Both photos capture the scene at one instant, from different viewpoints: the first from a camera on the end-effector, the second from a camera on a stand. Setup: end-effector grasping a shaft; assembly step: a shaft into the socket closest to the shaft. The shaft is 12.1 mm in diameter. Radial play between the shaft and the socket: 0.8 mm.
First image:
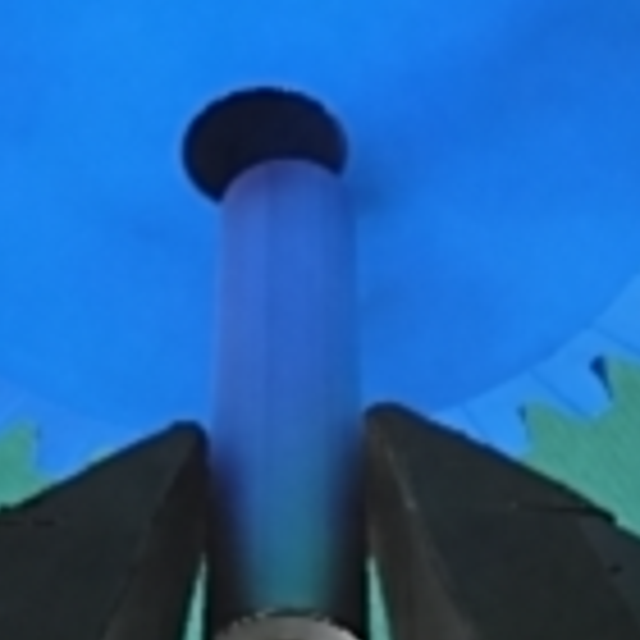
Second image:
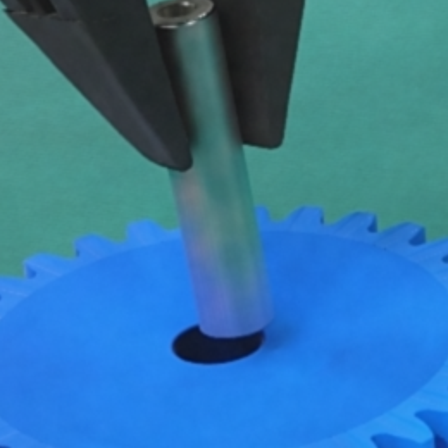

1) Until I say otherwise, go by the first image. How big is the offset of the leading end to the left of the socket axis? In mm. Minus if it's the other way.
-1.9

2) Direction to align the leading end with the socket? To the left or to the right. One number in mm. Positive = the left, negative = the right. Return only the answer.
1.9

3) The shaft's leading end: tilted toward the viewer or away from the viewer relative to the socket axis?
Away

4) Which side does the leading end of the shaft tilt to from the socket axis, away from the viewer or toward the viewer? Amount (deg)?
Away, 4.6°

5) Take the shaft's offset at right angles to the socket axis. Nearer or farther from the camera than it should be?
farther
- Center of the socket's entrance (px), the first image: (264, 152)
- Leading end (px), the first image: (287, 212)
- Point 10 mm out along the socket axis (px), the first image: (266, 227)
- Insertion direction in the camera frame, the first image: [0.00, -0.68, 0.74]
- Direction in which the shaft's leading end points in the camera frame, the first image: [0.03, -0.62, 0.79]
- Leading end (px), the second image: (237, 322)
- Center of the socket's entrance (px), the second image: (218, 341)
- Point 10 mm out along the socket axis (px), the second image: (211, 285)
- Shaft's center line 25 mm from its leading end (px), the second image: (209, 178)
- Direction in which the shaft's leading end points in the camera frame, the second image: [0.15, 0.90, 0.41]
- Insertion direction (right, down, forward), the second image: [0.08, 0.89, 0.46]
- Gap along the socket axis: 4.0 mm
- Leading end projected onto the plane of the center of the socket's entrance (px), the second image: (240, 345)
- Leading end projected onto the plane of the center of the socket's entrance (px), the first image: (286, 182)

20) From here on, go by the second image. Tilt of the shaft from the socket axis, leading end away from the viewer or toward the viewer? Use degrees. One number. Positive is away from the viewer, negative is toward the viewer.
-3.1

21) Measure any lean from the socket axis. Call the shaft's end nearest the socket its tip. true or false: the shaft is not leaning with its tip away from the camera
true
